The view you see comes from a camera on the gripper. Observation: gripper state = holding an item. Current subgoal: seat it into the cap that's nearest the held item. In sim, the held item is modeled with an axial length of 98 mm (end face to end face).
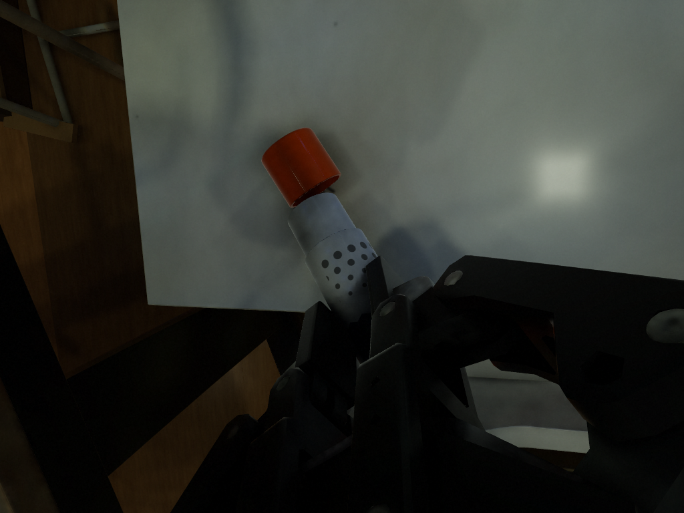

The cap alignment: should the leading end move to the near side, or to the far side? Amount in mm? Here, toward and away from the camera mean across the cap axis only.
Unclear from this view: probably between 5.0 mm to the far side and 18.0 mm to the far side. A closer look or another angle would help.
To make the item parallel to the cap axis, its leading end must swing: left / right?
left
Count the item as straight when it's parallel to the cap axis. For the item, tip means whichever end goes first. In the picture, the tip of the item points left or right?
right
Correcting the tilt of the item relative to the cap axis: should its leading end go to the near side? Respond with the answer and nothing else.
yes
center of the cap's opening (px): (315,191)
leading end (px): (312,211)
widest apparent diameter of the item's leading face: 56 px
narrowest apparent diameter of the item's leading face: 26 px
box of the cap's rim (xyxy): [292, 175, 339, 206]
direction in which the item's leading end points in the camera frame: [-0.47, -0.81, 0.34]
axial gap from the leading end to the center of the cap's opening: 7.7 mm
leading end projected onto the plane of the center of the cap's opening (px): (303,195)
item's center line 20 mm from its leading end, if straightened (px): (338,250)
